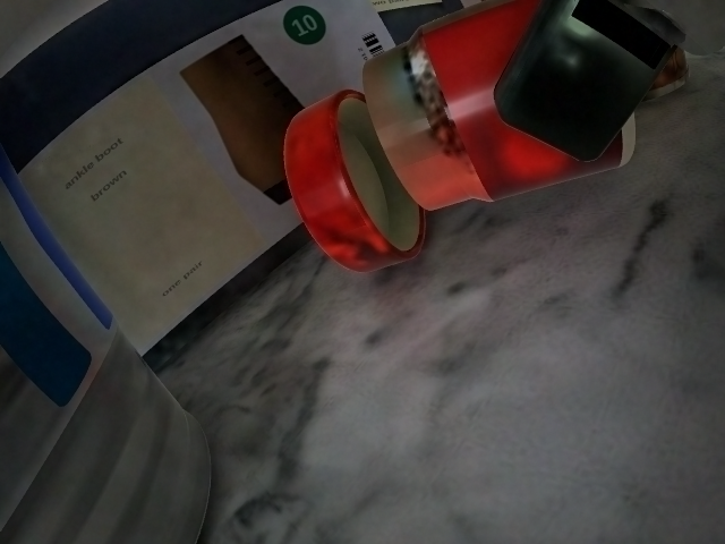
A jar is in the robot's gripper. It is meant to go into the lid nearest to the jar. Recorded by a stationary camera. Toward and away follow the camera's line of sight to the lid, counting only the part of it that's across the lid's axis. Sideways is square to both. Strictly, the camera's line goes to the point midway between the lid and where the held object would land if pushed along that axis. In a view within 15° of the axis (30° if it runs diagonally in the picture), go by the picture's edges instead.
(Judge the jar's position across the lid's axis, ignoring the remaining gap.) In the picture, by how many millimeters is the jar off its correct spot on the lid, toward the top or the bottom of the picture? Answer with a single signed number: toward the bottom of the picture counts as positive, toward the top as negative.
-6.8 mm

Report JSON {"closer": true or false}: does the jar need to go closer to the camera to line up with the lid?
{"closer": true}

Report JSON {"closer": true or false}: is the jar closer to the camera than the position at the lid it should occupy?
{"closer": false}

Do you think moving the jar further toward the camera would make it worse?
No
